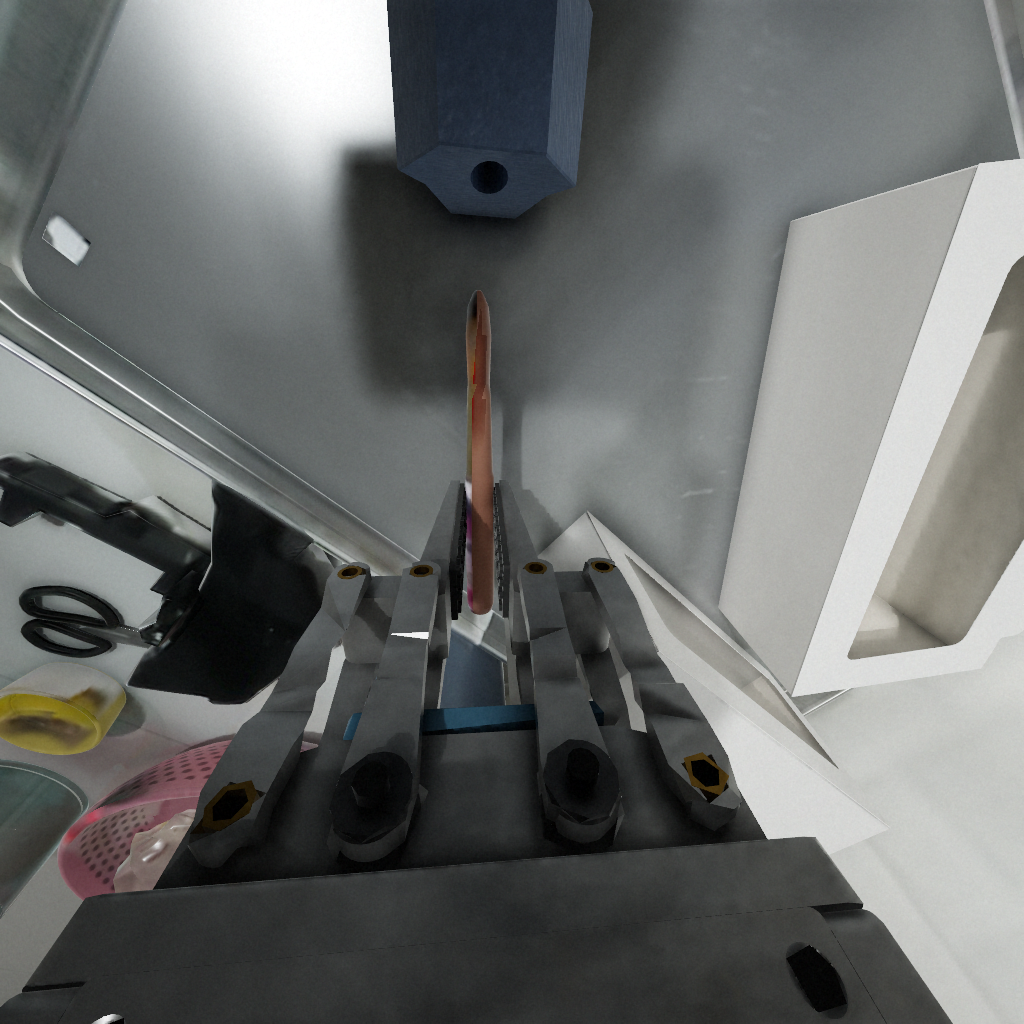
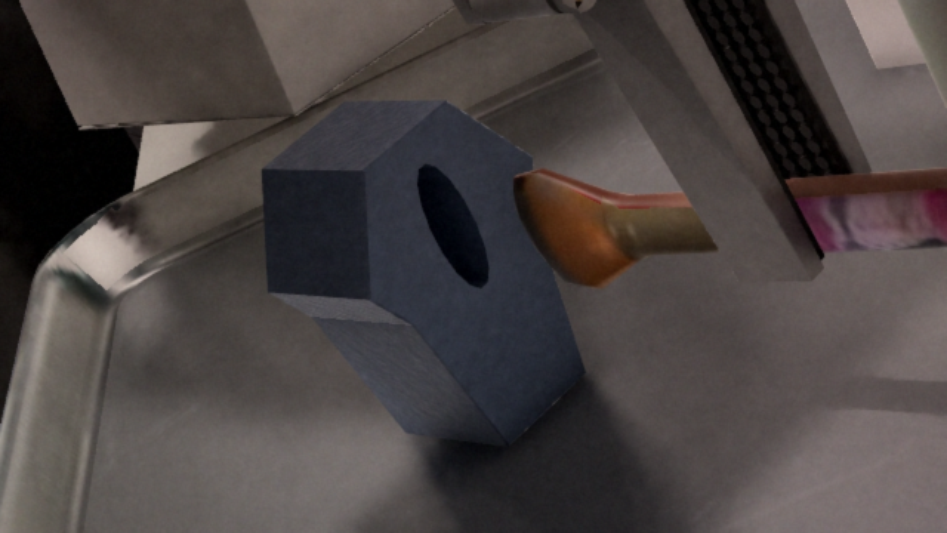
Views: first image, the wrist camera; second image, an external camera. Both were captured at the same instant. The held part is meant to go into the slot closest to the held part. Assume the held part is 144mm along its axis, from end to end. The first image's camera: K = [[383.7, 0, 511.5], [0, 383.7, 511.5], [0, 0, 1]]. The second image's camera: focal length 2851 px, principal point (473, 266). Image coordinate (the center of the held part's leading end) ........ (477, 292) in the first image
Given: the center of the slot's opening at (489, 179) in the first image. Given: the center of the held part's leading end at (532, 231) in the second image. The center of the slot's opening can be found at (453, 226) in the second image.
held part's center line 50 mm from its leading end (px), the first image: (479, 426)
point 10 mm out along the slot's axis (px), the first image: (488, 215)
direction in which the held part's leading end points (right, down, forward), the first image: [0.02, -0.92, -0.40]
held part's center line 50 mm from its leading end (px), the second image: (677, 223)
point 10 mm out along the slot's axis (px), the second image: (479, 227)
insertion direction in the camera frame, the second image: [-0.63, -0.04, 0.77]
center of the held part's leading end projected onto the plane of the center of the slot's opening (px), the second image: (439, 227)
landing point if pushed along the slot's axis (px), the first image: (478, 176)

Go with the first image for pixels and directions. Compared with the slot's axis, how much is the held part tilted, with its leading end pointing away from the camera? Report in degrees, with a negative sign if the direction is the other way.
4

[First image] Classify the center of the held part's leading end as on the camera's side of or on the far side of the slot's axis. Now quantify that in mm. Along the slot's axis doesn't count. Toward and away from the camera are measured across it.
camera's side, 2.3 mm

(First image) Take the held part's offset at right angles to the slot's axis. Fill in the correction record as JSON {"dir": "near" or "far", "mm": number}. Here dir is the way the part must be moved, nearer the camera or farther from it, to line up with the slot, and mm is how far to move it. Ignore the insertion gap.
{"dir": "far", "mm": 2.3}

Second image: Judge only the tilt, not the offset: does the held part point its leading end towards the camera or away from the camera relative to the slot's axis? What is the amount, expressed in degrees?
away, 1°

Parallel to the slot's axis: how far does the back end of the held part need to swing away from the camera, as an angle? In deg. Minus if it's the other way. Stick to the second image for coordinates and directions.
1
